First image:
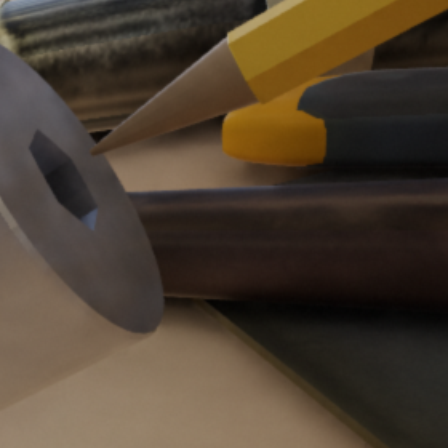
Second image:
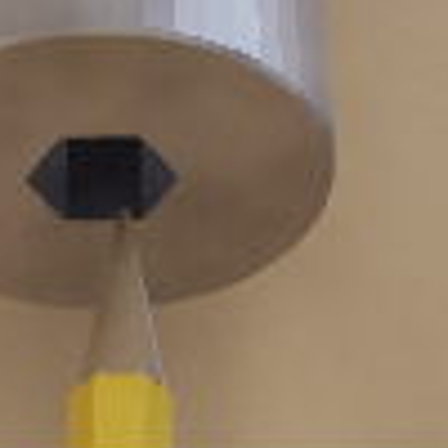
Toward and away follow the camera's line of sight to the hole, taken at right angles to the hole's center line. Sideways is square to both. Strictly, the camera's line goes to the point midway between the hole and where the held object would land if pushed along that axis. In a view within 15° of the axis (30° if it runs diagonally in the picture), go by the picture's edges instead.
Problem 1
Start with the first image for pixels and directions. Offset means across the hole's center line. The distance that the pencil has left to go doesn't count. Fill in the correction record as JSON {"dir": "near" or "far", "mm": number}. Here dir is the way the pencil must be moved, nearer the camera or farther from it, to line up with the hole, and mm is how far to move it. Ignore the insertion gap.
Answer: {"dir": "near", "mm": 1.6}

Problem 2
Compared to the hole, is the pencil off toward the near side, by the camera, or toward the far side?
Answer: Toward the far side, 1.6 mm.

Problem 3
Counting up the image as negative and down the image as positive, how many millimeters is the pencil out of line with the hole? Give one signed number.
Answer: -0.7 mm

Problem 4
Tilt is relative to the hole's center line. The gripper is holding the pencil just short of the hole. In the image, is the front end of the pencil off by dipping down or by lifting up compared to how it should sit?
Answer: up
